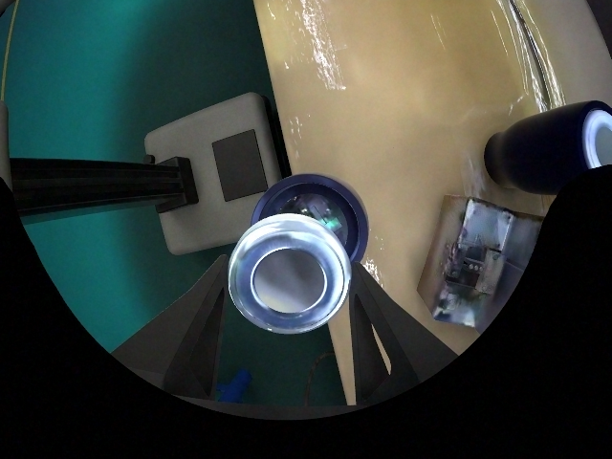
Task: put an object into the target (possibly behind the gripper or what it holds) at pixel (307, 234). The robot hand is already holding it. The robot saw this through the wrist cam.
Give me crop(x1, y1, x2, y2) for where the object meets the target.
crop(190, 120, 460, 390)
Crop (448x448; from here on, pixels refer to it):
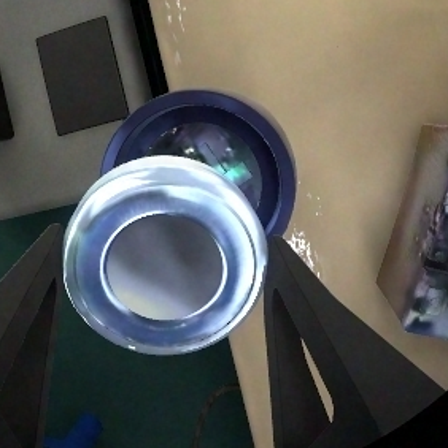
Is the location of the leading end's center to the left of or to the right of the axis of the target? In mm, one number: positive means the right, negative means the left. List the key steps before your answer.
Leading end at [164, 250], target at [194, 190]
Gap along the axis ≈ 28.9 mm
Pushed straight in, it lands at [179, 228]
Its miss has a component of 15.5 px to the left
Scale that way ≈ 2.74 px/mm
Offset = 15.5 / 2.74 = 5.7 mm
Answer: -5.7
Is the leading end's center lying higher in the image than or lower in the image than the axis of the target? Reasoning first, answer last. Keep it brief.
Leading end at [164, 250], target at [194, 190]
Gap along the axis ≈ 28.9 mm
Pushed straight in, it lands at [179, 228]
Its miss has a component of 38.6 px toward the bottom of the picture
Scale that way ≈ 2.7 px/mm
Offset = 38.6 / 2.7 = 14.3 mm
Answer: Lower
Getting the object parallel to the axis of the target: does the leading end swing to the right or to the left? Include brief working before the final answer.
Leading end at [164, 250]
10 mm back along its center line: [164, 264]
If it were straight, that would be at [158, 260]
The difference has a component of 6.6 px to the right
At about 3.4 px/mm, that's 6.6 / 3.4 = 1.9 mm
Its tail end leans asin(1.9 / 10) = 11° that way, so its leading end points to the left
Answer: Right
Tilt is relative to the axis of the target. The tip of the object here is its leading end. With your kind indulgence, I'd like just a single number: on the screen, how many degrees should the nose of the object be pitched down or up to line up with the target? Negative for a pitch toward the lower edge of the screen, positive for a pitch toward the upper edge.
-6°
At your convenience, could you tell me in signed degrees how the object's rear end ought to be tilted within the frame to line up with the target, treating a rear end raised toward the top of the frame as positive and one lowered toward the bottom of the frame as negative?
+6°
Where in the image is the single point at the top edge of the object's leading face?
[163, 155]
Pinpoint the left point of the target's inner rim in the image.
[111, 188]
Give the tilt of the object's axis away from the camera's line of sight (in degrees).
22
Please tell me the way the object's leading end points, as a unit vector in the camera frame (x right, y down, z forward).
[-0.06, -0.25, 0.97]
